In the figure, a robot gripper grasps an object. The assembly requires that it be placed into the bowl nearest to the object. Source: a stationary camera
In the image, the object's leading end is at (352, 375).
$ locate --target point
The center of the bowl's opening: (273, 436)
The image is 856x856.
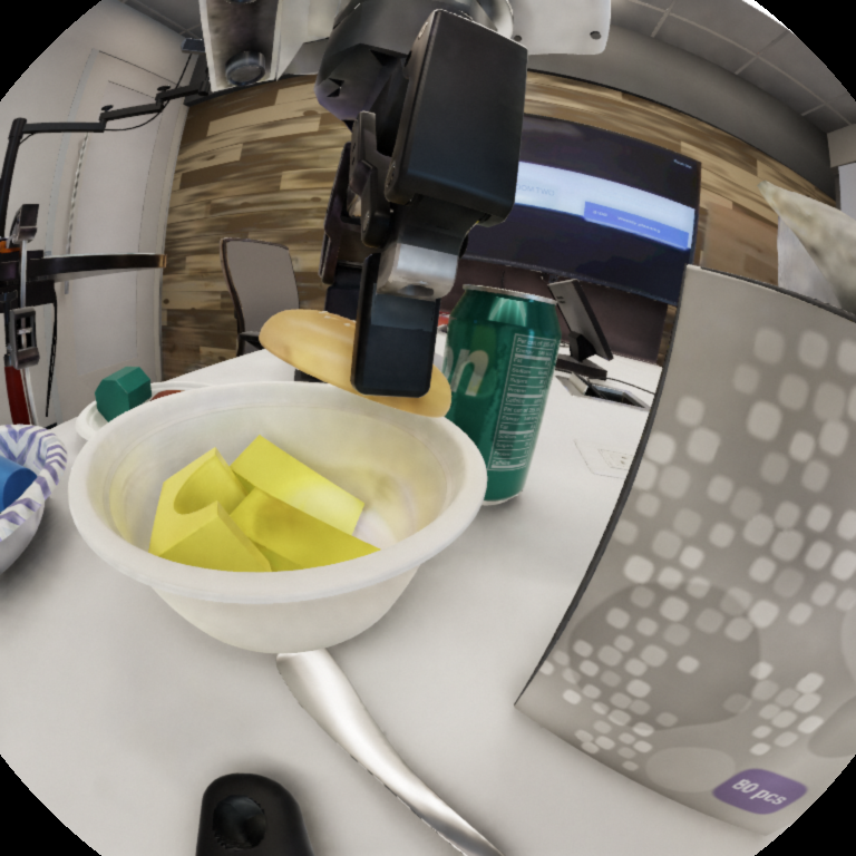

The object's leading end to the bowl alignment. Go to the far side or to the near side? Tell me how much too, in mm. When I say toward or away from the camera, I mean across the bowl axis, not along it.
near side, 7 mm
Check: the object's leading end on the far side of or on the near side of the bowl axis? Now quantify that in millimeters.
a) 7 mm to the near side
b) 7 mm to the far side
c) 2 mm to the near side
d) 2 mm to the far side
b
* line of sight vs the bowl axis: 67°
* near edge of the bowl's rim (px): (247, 572)
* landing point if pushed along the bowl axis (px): (349, 430)
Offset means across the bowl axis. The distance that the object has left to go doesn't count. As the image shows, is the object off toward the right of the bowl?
Yes
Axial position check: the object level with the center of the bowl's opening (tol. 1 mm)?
no
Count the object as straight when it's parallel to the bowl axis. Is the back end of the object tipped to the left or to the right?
right
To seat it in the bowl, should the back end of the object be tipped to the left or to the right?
left
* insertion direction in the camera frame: [-0.13, 0.93, 0.35]
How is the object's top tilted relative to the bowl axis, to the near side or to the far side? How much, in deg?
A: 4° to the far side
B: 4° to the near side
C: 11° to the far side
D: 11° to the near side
A
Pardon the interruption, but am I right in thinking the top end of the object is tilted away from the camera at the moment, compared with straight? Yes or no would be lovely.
Yes
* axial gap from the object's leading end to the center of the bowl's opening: 22 mm
